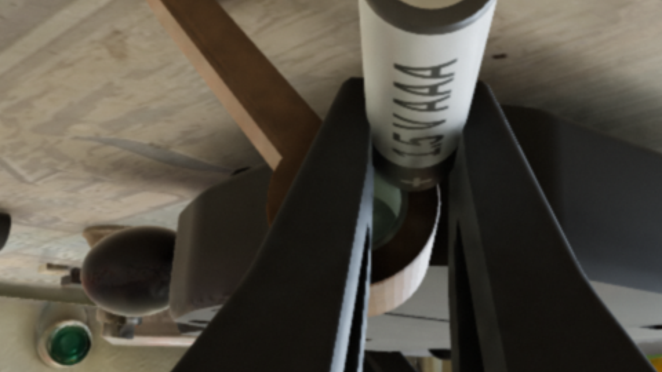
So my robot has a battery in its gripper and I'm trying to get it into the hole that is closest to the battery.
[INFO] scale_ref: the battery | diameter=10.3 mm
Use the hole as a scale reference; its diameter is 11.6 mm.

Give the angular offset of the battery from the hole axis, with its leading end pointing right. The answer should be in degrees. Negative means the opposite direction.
0

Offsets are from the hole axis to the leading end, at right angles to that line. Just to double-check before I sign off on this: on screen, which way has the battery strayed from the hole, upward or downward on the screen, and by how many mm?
Upward, 4.1 mm

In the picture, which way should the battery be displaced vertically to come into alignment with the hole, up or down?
Down

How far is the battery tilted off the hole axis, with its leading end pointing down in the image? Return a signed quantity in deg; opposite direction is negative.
1

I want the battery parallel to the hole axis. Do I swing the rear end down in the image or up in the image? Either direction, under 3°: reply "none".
none

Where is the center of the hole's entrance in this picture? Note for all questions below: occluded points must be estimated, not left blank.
[353, 199]

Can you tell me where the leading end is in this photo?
[412, 153]

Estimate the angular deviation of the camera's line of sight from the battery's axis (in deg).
18

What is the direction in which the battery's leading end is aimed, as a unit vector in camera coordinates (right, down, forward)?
[-0.03, 0.38, 0.92]

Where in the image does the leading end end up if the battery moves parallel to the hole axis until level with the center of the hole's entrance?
[411, 167]

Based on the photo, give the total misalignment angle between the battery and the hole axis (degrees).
1
